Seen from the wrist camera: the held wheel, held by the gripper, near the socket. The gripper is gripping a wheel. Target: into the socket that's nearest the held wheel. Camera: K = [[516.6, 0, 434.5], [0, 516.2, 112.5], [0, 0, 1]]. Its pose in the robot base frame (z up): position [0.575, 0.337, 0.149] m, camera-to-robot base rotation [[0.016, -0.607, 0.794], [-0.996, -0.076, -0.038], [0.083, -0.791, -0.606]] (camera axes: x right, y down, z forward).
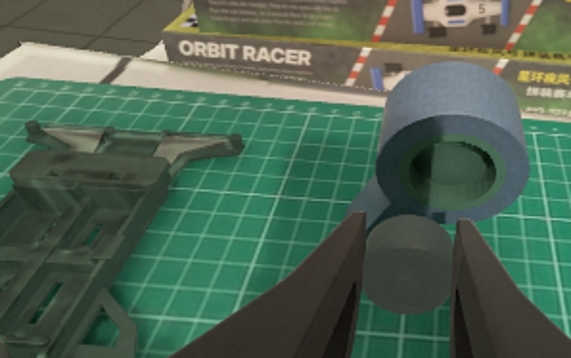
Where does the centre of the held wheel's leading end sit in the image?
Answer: [410, 248]
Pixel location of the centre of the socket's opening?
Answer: [452, 174]
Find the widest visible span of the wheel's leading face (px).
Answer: 89
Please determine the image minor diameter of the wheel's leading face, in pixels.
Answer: 69
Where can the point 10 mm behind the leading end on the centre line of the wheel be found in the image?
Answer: [407, 279]
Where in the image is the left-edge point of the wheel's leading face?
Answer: [365, 247]
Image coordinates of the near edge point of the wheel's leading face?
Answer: [410, 212]
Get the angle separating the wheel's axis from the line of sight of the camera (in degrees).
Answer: 41
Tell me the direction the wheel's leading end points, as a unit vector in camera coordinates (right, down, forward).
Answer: [0.01, -0.44, 0.90]
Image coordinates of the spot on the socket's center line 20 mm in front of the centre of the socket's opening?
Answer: [453, 232]
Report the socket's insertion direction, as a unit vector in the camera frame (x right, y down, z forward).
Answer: [0.02, -0.61, 0.79]
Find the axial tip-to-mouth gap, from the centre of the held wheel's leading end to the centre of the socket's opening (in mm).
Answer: 23.5
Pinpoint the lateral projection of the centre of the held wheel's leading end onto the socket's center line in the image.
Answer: [453, 244]
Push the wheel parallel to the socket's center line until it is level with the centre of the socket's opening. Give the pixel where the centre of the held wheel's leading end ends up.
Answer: [414, 178]
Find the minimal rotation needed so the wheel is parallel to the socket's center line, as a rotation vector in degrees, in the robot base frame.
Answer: [0, -11, 1]
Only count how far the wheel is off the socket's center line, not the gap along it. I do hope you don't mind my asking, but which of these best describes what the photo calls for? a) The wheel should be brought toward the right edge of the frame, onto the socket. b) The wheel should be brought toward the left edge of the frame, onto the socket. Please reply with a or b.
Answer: a
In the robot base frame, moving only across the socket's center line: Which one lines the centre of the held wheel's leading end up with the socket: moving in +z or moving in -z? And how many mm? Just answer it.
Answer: 2.7 mm +z
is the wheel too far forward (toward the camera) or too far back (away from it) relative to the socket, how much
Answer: too far back, 2.1 mm
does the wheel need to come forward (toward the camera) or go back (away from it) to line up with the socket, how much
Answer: forward, 2.1 mm
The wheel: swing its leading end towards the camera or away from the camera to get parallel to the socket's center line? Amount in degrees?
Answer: 11° towards
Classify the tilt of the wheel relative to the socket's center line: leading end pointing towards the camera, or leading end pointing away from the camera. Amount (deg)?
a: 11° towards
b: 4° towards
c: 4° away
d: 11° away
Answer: d
